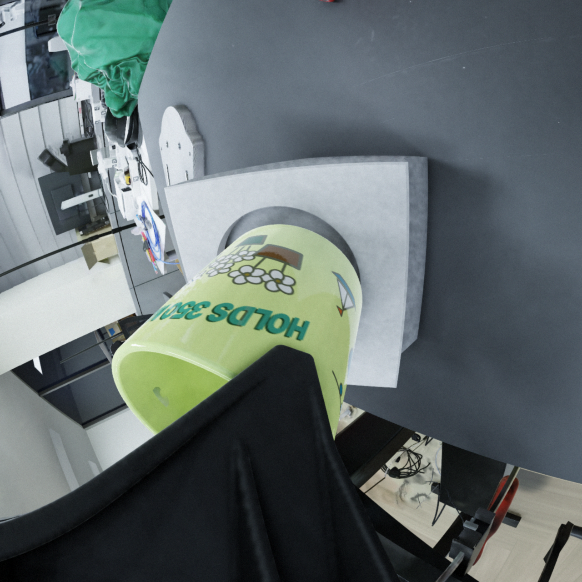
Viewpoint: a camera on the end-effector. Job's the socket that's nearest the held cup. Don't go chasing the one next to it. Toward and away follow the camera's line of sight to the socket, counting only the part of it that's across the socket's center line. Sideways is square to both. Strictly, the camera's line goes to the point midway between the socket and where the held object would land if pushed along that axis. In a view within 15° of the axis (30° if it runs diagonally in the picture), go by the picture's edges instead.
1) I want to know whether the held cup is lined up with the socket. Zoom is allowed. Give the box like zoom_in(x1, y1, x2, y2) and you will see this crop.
zoom_in(140, 90, 460, 410)
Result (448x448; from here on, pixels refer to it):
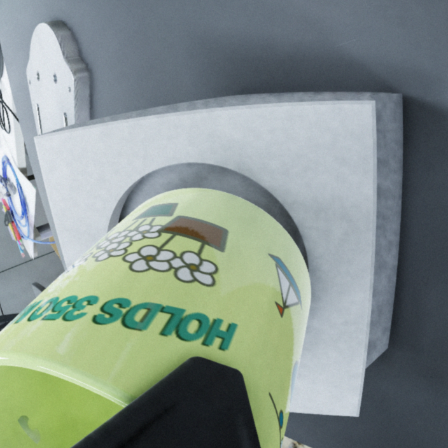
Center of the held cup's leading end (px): (207, 284)
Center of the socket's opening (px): (200, 267)
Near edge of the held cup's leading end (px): (260, 205)
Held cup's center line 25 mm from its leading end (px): (187, 320)
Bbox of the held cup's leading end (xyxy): [117, 187, 310, 361]
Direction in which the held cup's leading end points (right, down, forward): [0.29, -0.52, 0.80]
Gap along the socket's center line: 6 mm
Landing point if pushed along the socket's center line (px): (212, 277)
